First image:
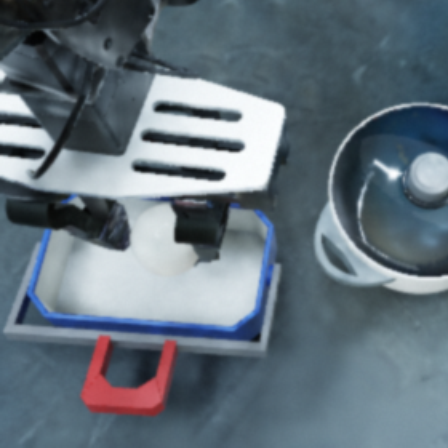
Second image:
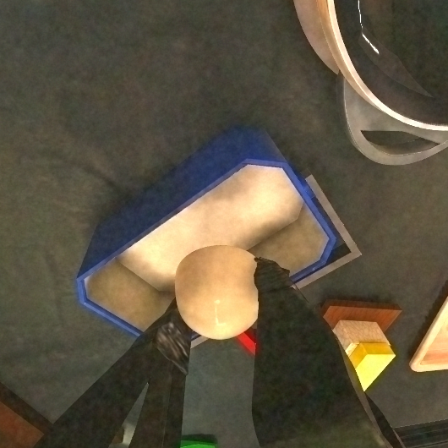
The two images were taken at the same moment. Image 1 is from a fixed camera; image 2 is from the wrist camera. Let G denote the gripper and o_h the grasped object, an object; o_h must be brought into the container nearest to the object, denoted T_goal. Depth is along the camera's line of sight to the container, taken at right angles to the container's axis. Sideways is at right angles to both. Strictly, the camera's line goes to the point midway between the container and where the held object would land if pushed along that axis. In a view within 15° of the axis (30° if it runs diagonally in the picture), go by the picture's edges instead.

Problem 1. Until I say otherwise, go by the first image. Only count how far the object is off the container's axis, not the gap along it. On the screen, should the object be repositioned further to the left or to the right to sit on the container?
It should be repositioned further to the left.
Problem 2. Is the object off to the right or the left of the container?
It's off to the right.
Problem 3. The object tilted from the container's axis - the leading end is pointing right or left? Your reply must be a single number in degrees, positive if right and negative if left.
6
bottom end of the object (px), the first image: (172, 243)
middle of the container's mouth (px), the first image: (155, 257)
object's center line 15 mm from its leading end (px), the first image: (164, 234)
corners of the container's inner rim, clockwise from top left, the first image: (61, 189), (271, 210), (251, 328), (26, 310)
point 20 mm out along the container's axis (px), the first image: (149, 246)
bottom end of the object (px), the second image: (219, 274)
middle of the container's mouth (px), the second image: (207, 271)
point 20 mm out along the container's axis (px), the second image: (210, 302)
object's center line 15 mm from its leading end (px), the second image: (220, 302)
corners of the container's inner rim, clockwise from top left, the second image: (67, 291), (270, 148), (339, 252), (166, 349)
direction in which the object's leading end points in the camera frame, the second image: [-0.04, -0.64, 0.76]
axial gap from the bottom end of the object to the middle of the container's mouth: 13.0 mm
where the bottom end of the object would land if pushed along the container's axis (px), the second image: (217, 255)
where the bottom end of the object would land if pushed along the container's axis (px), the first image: (176, 250)
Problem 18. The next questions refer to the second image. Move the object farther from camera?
Yes
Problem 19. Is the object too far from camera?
No
